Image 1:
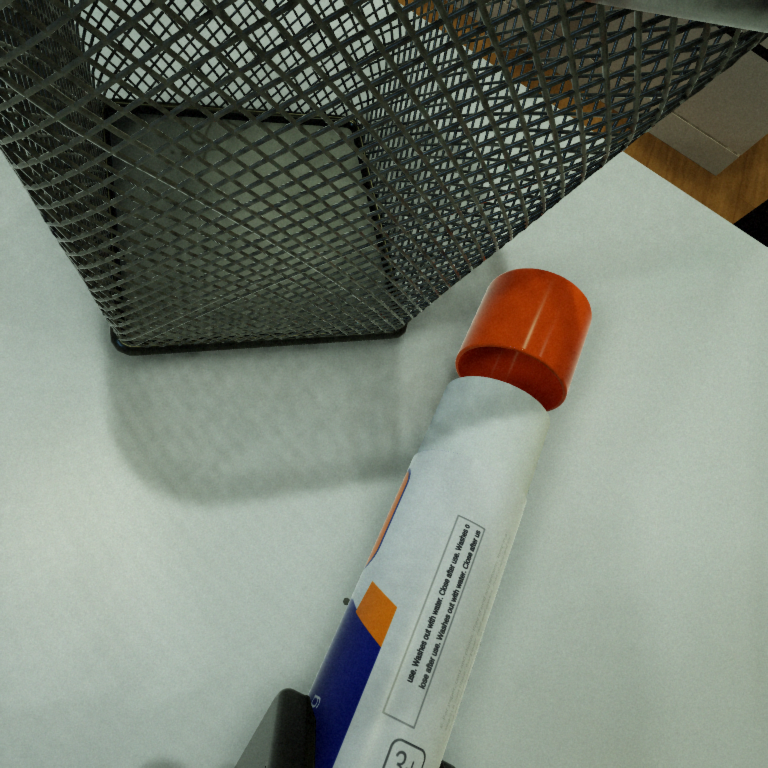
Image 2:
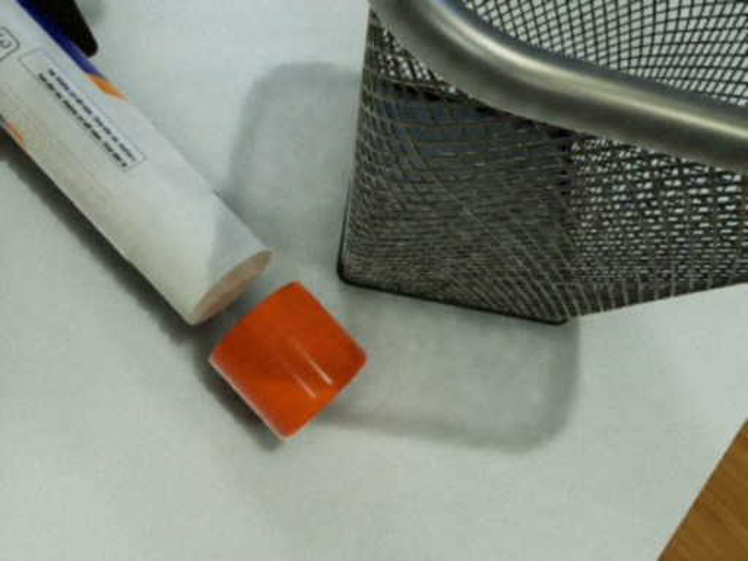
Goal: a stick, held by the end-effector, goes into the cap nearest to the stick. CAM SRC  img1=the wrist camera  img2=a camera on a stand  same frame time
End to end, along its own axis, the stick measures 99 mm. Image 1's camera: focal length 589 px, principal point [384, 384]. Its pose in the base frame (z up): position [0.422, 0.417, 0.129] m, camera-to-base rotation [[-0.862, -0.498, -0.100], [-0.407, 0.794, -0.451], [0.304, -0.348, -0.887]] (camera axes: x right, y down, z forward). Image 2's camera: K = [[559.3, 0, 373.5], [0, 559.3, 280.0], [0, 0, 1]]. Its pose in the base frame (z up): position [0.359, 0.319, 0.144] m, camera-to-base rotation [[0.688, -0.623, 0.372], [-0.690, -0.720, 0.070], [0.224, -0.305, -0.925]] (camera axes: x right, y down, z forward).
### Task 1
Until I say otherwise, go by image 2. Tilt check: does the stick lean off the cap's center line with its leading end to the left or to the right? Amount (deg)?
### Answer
0 deg

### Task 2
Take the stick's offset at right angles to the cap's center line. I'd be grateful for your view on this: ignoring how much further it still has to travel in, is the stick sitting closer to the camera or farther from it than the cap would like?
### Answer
closer
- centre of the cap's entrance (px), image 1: [508, 380]
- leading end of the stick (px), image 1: [495, 409]
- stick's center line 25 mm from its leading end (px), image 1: [458, 506]
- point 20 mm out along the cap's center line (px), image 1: [480, 451]
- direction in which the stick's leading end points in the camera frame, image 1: [0.40, -0.80, 0.45]
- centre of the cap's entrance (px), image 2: [255, 320]
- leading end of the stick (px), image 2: [231, 287]
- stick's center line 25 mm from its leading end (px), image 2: [159, 211]
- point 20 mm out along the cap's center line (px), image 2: [198, 259]
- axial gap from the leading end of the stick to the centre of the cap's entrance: 9.3 mm
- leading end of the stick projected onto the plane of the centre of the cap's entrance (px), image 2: [258, 316]
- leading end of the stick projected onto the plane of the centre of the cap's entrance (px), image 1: [508, 376]
